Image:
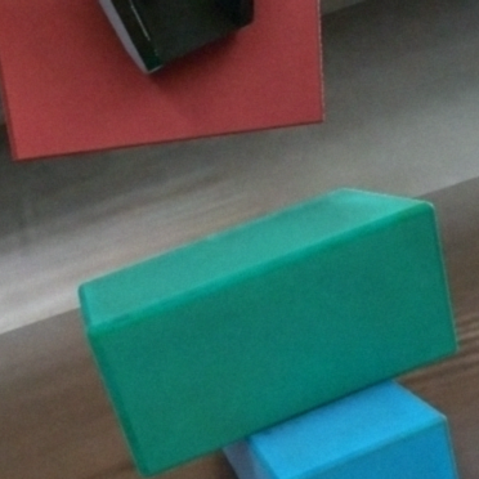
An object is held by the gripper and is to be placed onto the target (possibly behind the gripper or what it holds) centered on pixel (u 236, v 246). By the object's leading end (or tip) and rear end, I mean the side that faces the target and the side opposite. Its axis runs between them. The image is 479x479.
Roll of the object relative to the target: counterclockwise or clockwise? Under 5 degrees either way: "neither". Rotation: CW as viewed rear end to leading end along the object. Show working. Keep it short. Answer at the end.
Across its leading end, its midline runs from x=21, y=160 to x=297, y=124
Matched to the target, that would run from x=20, y=160 to x=294, y=124
So it's rolled about 3° clockwise
Answer: neither

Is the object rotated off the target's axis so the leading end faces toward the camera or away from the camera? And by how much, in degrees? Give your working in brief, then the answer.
If it were straight, the object would be seen about 86° from end-on
It's seen about 89° from end-on
Its rear end leans 89 - 86 = 3° away from the camera, so its leading end points toward the camera
Answer: 3 degrees toward

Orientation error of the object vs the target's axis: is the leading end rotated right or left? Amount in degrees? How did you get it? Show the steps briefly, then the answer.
Leading end at x=162, y=142
10 mm back along its center line: x=157, y=93
If it were straight, that would be at x=148, y=95
The difference has a component of 8.9 px right
At about 4.76 px/mm, that's 8.9 / 4.76 = 1.9 mm
Its rear end leans asin(1.9 / 10) = 11° that way, so its leading end points left
Answer: 11 degrees left

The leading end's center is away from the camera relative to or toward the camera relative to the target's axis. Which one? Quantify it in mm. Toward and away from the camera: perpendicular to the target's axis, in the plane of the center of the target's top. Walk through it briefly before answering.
Leading end at x=162, y=142, target at x=236, y=246
Gap along the axis ≈ 20.2 mm
Pushed straight on, it lands at x=189, y=229
Its miss has a component of 30.1 px away from the camera
Scale that way ≈ 1.22 px/mm
Offset = 30.1 / 1.22 = 24.7 mm
Answer: 24.7 mm away

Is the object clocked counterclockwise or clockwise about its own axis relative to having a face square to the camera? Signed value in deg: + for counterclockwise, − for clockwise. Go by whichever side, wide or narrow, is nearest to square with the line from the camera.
8

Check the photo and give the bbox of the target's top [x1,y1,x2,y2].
[74, 185, 439, 333]

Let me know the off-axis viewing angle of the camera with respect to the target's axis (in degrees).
74

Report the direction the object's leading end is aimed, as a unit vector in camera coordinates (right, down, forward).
[0.12, 0.96, 0.25]

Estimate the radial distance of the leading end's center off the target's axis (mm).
26.0
